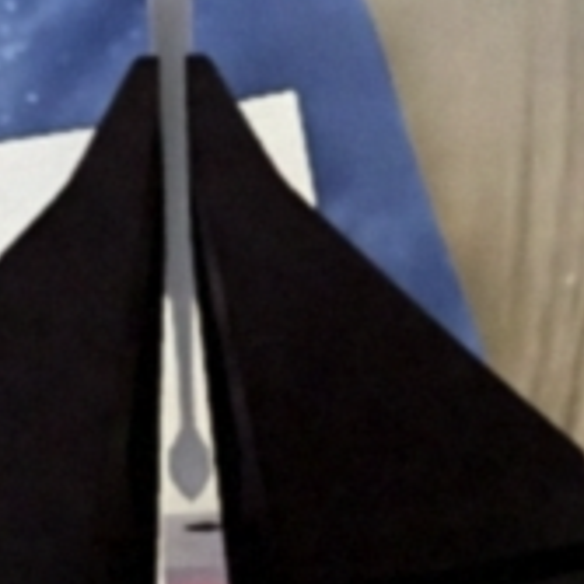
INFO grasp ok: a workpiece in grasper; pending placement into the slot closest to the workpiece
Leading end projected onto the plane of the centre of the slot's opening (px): (194, 530)
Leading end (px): (191, 502)
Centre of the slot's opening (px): (205, 527)

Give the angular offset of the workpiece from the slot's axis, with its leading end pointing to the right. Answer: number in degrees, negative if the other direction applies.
-0.9

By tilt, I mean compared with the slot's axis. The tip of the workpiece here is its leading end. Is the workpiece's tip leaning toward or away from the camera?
It's leaning toward the camera.

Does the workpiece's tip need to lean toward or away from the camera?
It needs to lean away from the camera.

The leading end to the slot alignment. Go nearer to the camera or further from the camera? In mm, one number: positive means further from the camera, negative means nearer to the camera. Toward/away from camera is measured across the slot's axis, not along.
0.6
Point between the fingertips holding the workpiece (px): (173, 89)
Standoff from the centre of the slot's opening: 9.6 mm
